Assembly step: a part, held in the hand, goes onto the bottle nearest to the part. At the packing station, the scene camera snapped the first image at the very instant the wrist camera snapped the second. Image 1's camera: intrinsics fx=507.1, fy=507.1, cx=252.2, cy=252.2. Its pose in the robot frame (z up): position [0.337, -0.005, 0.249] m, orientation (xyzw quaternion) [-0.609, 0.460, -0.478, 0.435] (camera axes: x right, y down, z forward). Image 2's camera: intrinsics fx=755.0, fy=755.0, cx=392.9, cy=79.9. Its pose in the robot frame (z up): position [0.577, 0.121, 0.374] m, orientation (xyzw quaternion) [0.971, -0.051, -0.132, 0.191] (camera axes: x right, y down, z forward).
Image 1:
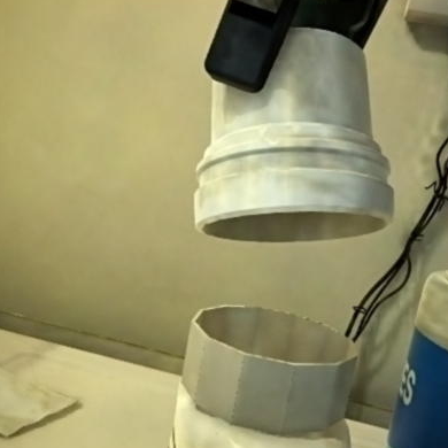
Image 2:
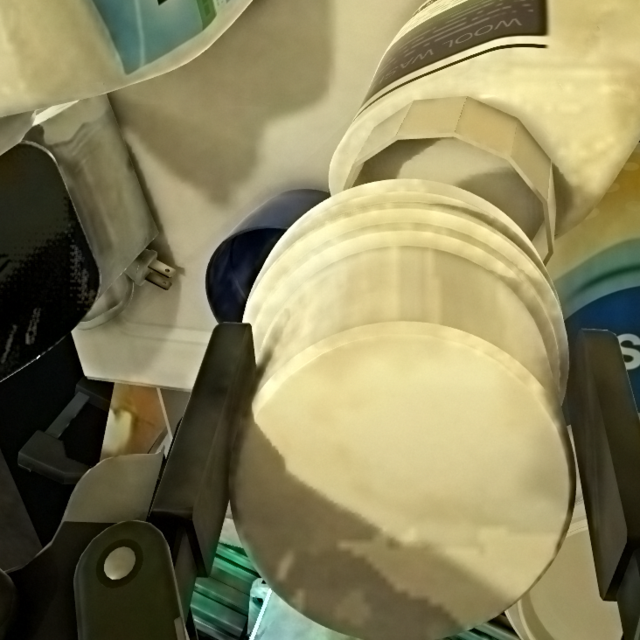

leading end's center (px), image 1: (292, 229)
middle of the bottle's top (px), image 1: (274, 330)
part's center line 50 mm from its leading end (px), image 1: (289, 100)
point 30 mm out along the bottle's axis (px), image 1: (289, 256)
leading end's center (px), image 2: (401, 318)
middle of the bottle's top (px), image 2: (441, 229)
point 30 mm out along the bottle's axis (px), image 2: (420, 294)
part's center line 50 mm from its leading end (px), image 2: (401, 443)
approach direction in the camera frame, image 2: [0.24, -0.38, 0.89]
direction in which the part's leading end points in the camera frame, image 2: [0.01, -0.14, 0.99]
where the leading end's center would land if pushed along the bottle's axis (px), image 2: (432, 227)
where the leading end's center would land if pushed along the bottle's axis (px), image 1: (272, 332)
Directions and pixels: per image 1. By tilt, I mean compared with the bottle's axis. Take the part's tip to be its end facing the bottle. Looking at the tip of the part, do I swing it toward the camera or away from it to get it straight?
Away
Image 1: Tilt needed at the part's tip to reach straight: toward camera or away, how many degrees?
Away, 15°
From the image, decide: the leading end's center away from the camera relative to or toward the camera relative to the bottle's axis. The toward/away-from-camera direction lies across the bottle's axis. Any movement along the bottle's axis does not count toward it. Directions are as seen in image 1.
toward
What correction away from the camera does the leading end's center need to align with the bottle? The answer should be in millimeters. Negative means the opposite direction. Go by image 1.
+2.5
